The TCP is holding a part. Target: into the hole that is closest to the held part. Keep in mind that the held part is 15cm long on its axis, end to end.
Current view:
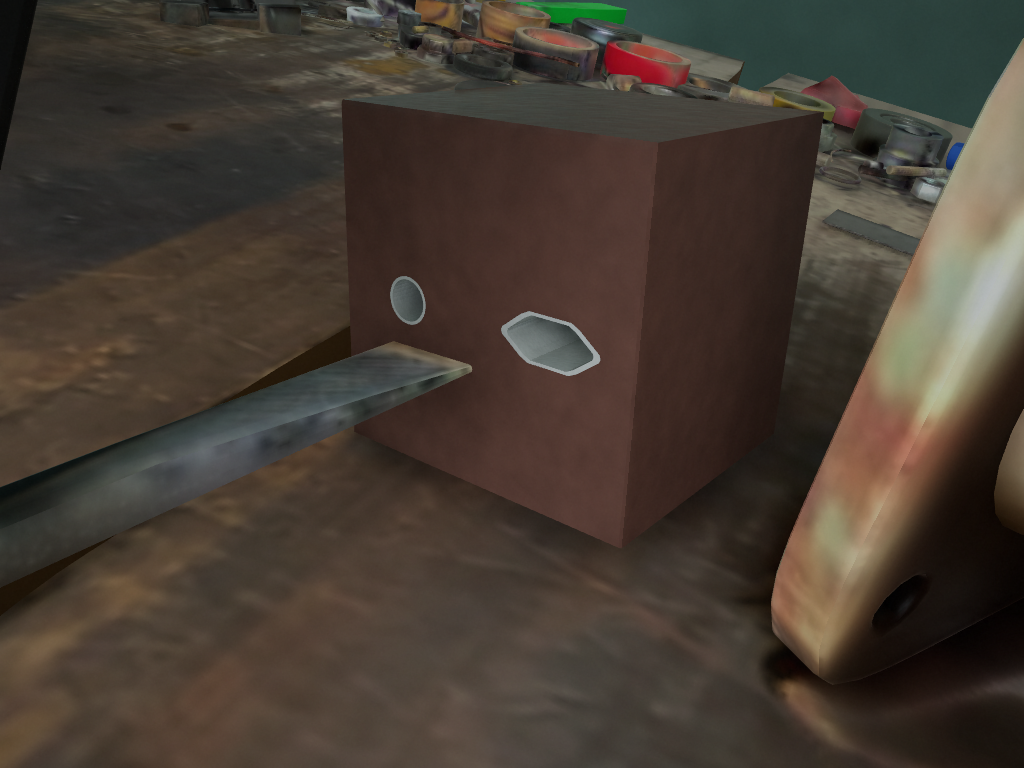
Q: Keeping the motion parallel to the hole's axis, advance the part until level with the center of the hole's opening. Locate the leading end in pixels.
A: [540, 314]
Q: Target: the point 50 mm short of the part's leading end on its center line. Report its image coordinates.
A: [124, 484]
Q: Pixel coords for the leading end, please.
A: [430, 356]
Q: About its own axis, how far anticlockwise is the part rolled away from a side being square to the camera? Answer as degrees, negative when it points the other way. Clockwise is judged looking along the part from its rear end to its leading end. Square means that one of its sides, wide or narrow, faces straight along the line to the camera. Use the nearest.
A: -29
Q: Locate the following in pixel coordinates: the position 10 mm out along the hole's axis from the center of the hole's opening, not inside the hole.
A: [512, 358]
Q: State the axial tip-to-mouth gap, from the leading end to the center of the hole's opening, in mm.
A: 27 mm
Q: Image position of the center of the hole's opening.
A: [548, 343]
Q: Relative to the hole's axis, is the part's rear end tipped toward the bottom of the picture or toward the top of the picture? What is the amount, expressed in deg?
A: down, 1 deg
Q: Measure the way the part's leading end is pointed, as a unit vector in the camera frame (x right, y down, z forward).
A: [0.62, -0.31, 0.72]
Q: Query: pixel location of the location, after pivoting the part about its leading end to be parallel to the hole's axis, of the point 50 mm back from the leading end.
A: [118, 474]
